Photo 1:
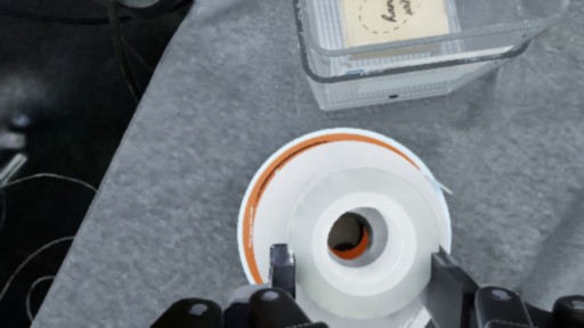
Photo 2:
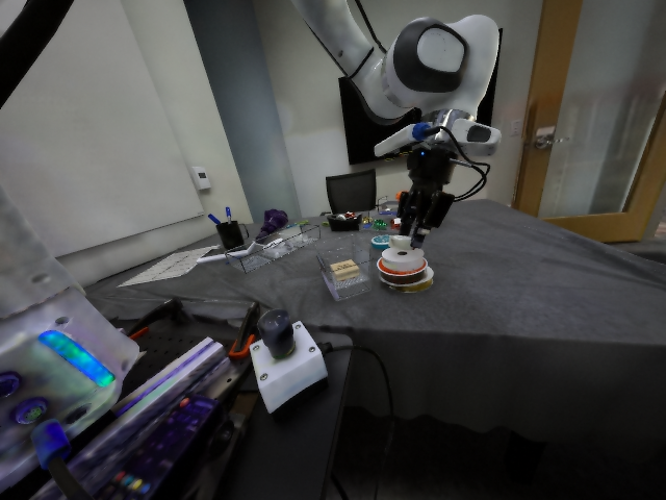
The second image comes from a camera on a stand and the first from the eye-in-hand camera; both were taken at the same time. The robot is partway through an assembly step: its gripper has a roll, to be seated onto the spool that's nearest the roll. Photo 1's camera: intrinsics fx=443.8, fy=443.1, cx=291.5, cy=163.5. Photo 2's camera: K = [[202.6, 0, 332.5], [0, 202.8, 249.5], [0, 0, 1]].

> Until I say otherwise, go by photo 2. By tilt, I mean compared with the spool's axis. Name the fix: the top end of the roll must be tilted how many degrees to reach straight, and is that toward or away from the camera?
8.5 degrees toward the camera

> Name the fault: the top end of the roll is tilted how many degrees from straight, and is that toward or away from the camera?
8.5 degrees away from the camera

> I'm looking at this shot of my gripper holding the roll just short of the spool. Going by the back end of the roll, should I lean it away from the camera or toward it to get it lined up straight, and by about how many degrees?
Toward the camera, 8.5°

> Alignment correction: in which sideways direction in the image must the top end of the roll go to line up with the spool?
Left

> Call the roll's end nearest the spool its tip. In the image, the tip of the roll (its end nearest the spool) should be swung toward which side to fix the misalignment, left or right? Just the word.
right
